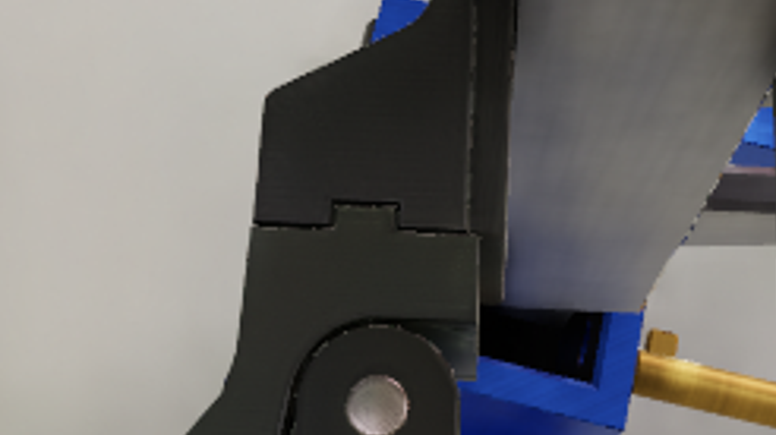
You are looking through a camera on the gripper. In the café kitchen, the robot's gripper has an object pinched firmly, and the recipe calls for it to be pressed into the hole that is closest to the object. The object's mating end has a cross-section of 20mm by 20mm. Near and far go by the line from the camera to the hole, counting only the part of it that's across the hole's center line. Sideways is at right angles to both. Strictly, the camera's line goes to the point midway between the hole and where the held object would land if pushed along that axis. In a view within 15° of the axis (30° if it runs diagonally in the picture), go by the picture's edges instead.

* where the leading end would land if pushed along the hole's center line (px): x=544, y=282
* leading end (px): x=572, y=237
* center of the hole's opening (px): x=538, y=298
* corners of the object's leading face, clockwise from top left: x=502, y=163, x=645, y=169, x=643, y=314, x=496, y=307
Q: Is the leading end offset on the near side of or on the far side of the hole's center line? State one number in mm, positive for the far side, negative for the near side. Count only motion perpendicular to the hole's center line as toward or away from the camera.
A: +2.6
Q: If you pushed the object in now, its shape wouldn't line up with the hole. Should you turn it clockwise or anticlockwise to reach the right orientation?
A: Turn it clockwise.
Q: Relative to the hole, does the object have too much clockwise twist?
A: No.
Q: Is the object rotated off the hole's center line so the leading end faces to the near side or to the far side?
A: far side
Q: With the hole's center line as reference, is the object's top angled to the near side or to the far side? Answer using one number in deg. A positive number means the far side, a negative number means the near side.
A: -11
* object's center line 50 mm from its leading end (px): x=592, y=157
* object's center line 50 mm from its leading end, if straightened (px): x=653, y=103
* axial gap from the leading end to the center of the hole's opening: 21.9 mm
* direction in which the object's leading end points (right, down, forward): [0.02, 0.35, 0.94]
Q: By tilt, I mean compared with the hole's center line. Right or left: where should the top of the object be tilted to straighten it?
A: right
